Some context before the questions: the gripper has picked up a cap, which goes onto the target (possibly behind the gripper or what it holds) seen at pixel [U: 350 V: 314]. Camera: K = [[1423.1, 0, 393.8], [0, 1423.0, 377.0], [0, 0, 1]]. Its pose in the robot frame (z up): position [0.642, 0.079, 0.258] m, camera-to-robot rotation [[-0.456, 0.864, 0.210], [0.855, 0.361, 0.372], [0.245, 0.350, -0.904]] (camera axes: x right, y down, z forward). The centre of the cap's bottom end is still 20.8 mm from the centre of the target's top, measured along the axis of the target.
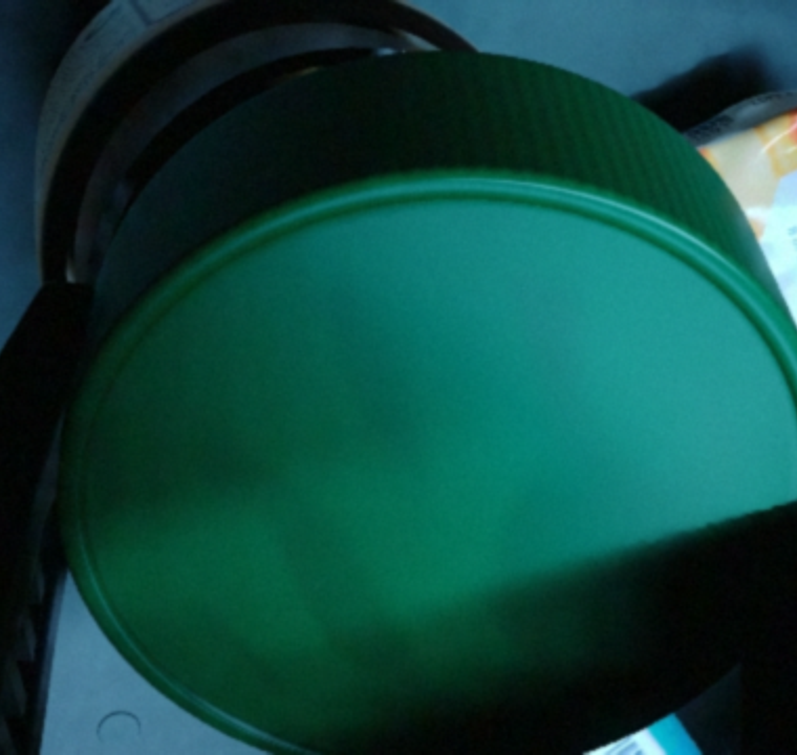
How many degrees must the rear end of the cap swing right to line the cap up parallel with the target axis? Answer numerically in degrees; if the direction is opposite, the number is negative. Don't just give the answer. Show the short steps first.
Leading end at (431, 375)
20 mm back along its center line: (444, 501)
If it were straight, that would be at (493, 455)
The difference has a component of 45.7 px left
At about 11.01 px/mm, that's 45.7 / 11.01 = 4.2 mm
Its rear end leans asin(4.2 / 20) = 12° that way, so its leading end points right
So: +12
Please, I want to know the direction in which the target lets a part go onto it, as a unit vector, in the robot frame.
[0.00, 0.00, -1.00]
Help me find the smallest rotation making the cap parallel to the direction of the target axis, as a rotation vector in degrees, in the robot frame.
[-5, -17, 0]
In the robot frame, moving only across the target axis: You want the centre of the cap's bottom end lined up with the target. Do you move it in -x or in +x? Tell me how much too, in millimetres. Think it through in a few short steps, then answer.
Move right ≈ -3.7 mm, along [-0.47, 0.88, 0.00]
Move down in the image ≈ 0.1 mm, along [0.88, 0.47, 0.00]
x: -3.7 × -0.47 + 0.1 × 0.88 = 1.8 mm
So: +x, 1.8 mm
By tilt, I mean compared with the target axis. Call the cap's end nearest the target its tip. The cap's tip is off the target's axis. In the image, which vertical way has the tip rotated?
Up
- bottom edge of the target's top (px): (353, 549)
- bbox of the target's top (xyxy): [82, 46, 597, 549]
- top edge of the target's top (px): (347, 45)
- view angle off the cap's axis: 34 deg
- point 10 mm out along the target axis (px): (371, 343)
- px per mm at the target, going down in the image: 8.4
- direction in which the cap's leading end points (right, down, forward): [-0.03, -0.56, 0.83]
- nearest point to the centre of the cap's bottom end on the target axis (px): (396, 379)
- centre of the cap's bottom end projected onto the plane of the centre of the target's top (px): (382, 310)
